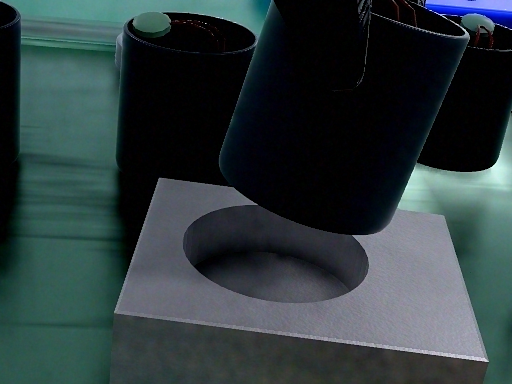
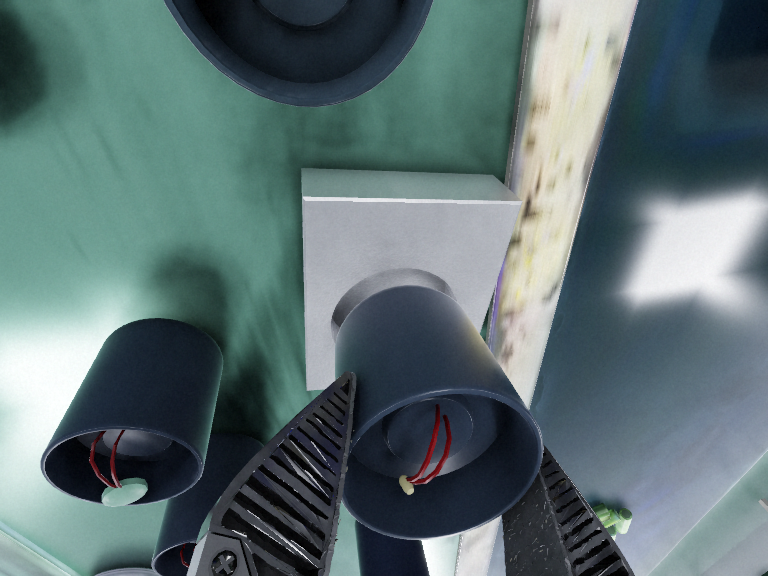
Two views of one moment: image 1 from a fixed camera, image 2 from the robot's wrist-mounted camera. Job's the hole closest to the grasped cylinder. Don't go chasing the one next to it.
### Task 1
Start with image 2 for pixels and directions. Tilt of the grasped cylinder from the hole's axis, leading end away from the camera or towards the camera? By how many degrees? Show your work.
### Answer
Leading end at (404, 345)
50 mm back along its center line: (428, 426)
If it were straight, that would be at (435, 444)
The difference has a component of 16.4 px towards the camera
At about 1.57 px/mm, that's 16.4 / 1.57 = 10.4 mm
Its tail end leans asin(10.4 / 50) = 12° that way, so its leading end points away from the camera
So: Away, 12°
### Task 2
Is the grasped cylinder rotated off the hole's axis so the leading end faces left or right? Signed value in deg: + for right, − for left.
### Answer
1
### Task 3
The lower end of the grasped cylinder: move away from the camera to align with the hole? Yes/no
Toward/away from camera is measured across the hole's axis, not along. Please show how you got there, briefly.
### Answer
Image 2: leading end at (404, 345), hole at (395, 322)
Image 1: leading end at (303, 191), hole at (276, 249)
Let g be the gap along the axis, d the offset away from image 2's camera, and s the offset to the right in image 2
s ≈ 0.6 mm
In image 2 it looks 11.2 mm out along the axis: 0.68 g + 0.73 d = 11.2
In image 1 it looks 21.1 mm out along the axis: 0.87 g - 0.2 d - 0.46 s = 21.1
Solving: g = 23.1 mm, d = -6.2 mm
So: Yes
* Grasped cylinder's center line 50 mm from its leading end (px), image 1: (355, 55)
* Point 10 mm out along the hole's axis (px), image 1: (280, 224)
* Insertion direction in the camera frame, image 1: [-0.12, 0.89, 0.45]
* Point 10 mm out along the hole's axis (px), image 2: (399, 335)
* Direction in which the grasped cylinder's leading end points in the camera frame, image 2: [-0.12, -0.42, 0.90]
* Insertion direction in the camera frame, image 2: [-0.18, -0.59, 0.79]
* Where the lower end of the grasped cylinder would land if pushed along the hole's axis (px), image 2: (393, 313)
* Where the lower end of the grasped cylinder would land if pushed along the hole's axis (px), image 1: (293, 249)
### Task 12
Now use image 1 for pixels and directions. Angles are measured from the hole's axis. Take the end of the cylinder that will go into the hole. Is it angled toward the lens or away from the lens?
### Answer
Toward the lens
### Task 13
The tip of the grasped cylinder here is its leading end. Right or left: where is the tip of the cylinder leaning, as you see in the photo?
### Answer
left
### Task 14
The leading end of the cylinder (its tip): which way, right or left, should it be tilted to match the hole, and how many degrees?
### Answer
Right, 11°
